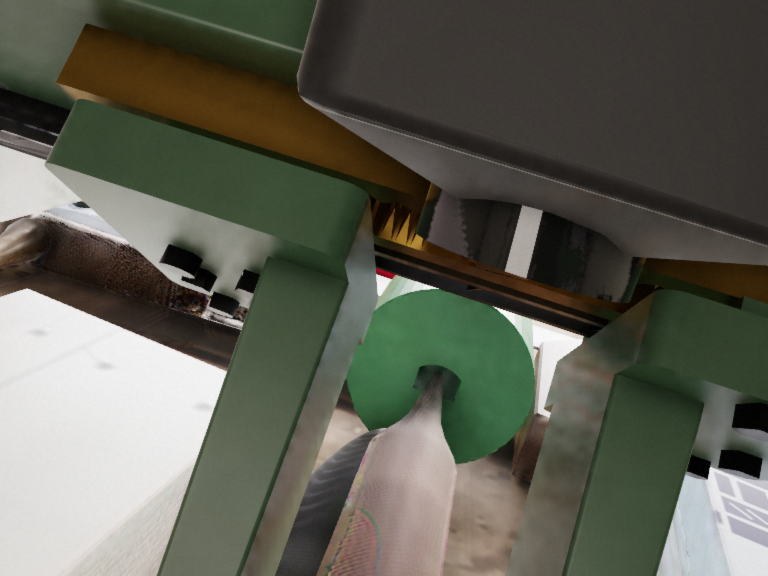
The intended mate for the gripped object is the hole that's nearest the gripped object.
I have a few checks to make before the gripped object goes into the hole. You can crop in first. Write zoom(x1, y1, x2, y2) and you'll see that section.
zoom(400, 330, 500, 430)
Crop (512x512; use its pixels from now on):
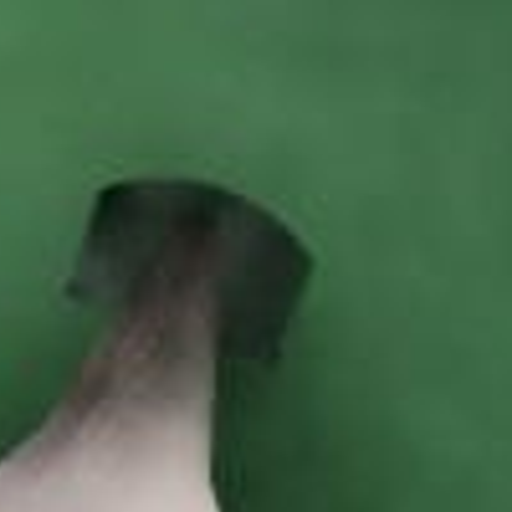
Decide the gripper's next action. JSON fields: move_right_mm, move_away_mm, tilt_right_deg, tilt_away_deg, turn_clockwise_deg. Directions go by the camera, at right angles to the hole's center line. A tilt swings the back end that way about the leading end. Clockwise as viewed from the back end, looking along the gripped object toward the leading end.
{"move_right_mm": 0.2, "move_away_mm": 1.6, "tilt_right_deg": 0, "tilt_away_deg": 0, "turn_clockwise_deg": 0}
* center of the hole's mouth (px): (195, 259)
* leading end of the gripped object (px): (196, 241)
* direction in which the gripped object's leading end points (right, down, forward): [0.19, -0.27, 0.95]
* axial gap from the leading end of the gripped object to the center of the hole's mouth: 1 mm
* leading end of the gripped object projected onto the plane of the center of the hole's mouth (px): (198, 234)
